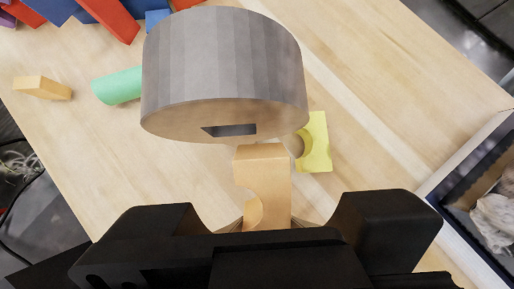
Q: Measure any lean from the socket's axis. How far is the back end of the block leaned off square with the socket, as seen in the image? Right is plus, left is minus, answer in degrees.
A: 2°
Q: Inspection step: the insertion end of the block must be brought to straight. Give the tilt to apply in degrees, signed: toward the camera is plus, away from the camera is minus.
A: -27°
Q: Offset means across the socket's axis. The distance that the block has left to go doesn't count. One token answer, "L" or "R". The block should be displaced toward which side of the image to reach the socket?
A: L
